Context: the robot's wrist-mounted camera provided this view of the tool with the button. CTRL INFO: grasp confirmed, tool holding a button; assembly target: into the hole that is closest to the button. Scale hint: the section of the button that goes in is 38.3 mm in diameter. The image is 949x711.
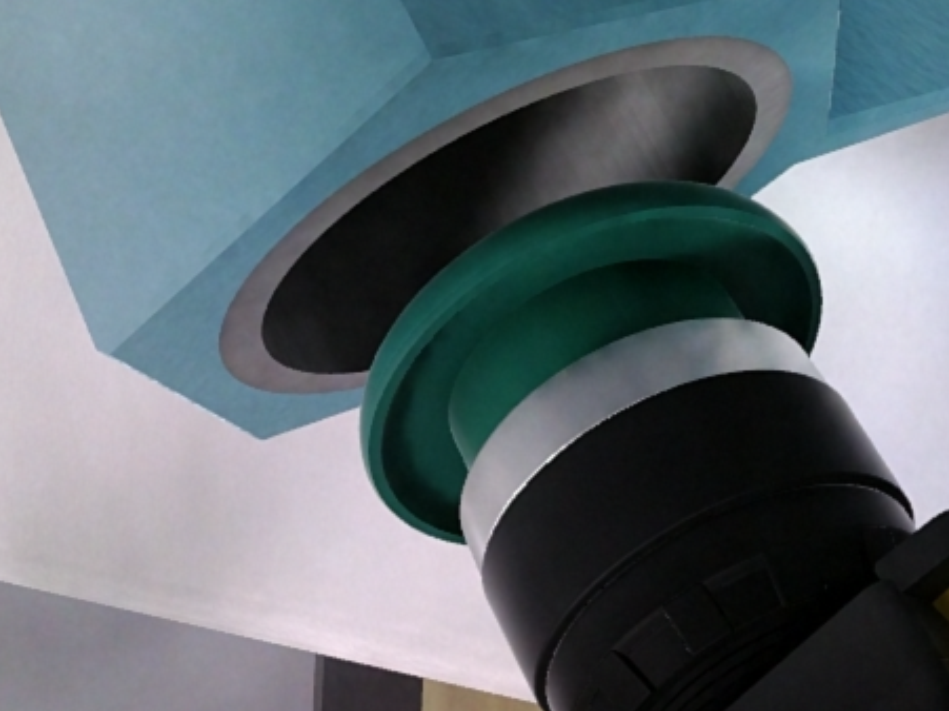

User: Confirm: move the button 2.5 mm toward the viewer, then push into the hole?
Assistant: No. Tilt the button's rear end 21° away from the viewer, pivoting on its leading end. Then make that move, and guide it straight in.
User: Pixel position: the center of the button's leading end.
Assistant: (575, 336)
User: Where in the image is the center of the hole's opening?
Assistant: (519, 232)
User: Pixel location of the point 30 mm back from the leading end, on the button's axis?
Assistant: (743, 654)
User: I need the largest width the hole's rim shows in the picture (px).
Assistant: 549 px
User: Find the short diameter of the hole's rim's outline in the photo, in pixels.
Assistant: 192 px
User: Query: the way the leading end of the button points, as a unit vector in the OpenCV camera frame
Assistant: [-0.39, -0.65, 0.65]
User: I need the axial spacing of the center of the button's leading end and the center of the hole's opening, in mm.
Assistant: 9.1 mm
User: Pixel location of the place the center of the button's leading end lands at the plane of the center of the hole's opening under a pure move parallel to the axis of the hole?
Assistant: (524, 242)
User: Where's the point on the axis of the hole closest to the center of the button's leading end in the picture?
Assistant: (570, 329)
